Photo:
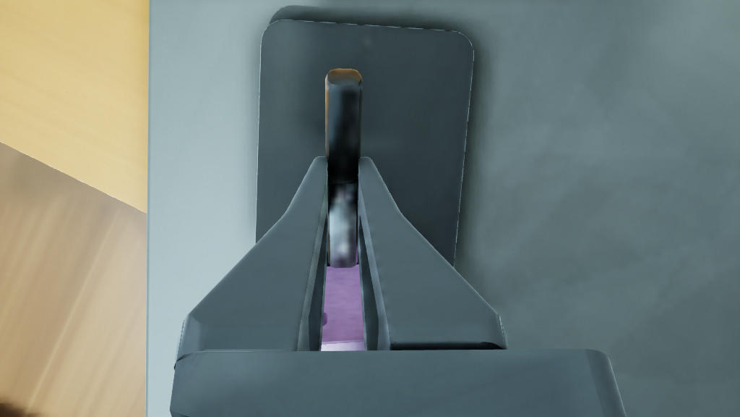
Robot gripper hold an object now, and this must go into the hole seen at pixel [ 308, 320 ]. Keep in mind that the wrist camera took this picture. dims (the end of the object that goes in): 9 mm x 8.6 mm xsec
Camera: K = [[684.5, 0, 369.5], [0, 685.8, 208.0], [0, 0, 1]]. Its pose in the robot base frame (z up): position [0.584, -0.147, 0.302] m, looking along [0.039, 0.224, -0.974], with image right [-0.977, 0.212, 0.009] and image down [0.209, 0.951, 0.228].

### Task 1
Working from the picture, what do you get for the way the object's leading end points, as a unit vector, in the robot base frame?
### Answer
[0.21, 0.86, -0.46]

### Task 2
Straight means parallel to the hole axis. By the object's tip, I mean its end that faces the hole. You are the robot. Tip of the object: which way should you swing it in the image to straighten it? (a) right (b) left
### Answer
a

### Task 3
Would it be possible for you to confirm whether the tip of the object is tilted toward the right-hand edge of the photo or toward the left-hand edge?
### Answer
It is tilted toward the left-hand edge.

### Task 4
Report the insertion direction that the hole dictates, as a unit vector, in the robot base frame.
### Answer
[0.15, 0.99, 0.00]

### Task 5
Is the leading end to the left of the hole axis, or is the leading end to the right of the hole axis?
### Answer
Right

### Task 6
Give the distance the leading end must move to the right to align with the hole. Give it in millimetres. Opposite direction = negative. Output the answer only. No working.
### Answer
-12

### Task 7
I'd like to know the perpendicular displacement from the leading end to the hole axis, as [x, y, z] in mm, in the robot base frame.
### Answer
[11.8, -1.8, -1.1]

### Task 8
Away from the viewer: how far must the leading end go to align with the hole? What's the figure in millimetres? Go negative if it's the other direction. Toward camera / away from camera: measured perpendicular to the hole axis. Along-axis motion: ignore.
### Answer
2

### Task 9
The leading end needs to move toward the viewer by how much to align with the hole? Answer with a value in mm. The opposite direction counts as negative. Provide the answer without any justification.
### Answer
-2

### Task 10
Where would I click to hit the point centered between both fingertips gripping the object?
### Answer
(342,173)

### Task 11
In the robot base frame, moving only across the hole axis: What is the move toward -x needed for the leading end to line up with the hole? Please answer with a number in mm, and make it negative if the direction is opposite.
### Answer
-12

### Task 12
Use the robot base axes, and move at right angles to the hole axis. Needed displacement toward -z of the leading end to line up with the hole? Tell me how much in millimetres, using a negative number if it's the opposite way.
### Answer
1

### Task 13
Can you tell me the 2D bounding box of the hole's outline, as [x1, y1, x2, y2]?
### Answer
[287, 312, 327, 328]

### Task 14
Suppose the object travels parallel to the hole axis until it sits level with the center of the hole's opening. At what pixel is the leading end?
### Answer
(347,319)

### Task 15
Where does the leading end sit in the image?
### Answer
(342,258)

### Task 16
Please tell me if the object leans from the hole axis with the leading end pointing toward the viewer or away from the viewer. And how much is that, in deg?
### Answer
28 deg away

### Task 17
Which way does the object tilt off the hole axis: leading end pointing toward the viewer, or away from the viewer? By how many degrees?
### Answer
28 deg away
